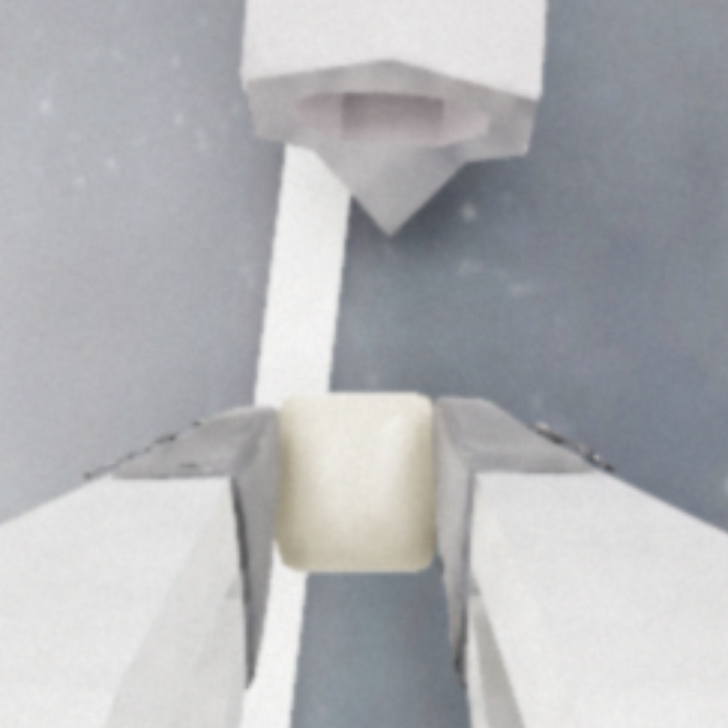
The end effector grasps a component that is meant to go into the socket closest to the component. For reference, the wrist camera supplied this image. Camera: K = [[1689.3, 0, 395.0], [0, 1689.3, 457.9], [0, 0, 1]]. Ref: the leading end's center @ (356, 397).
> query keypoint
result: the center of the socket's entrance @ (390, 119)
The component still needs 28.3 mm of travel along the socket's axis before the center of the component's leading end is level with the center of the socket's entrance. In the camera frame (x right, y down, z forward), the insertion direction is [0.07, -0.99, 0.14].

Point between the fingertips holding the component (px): (356, 430)
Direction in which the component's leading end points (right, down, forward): [-0.01, -0.98, 0.20]
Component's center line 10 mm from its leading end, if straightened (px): (348, 497)
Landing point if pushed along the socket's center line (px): (376, 123)

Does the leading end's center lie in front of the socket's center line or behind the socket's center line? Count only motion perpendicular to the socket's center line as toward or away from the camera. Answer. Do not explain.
Behind

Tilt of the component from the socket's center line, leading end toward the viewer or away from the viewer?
Away
